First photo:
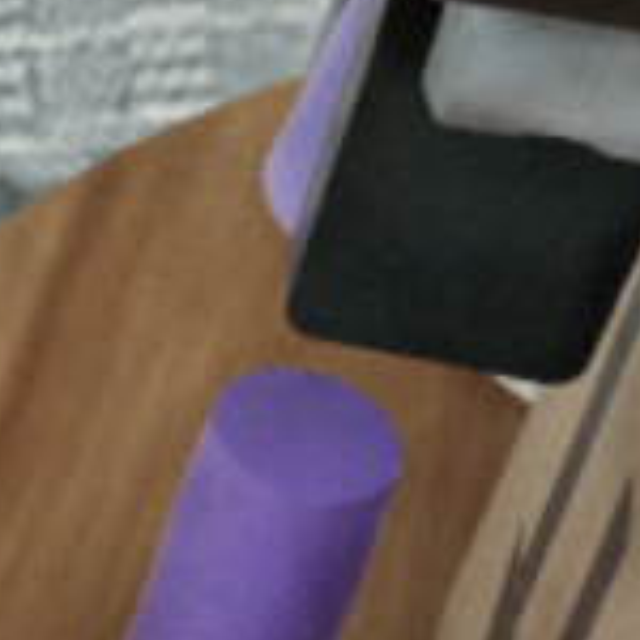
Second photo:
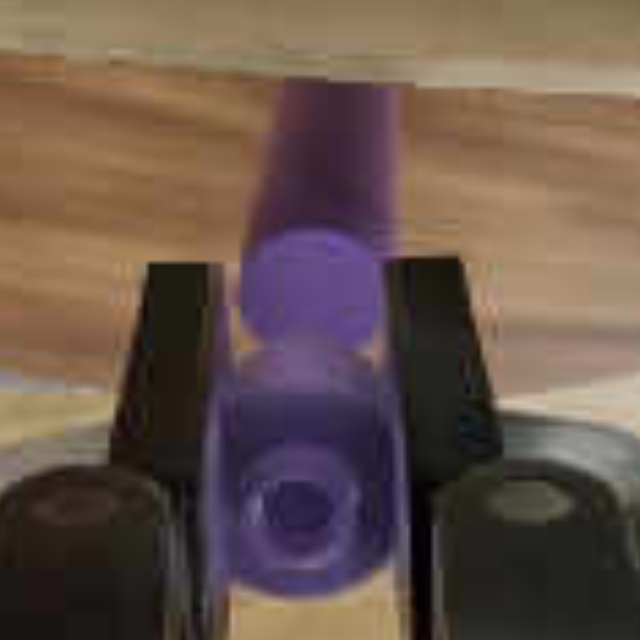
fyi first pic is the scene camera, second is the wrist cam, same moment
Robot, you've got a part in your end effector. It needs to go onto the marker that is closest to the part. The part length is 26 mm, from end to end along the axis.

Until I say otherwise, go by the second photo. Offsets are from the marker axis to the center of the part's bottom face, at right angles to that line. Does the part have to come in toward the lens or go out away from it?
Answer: in
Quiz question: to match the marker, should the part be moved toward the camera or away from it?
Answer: Toward it
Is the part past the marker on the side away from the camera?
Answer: Yes
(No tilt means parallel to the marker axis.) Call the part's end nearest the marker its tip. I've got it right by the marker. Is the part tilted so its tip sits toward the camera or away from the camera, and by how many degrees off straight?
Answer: Tip away from the camera, 11°
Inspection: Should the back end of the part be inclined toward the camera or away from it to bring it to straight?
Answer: The back end should be inclined 11° away from the camera.
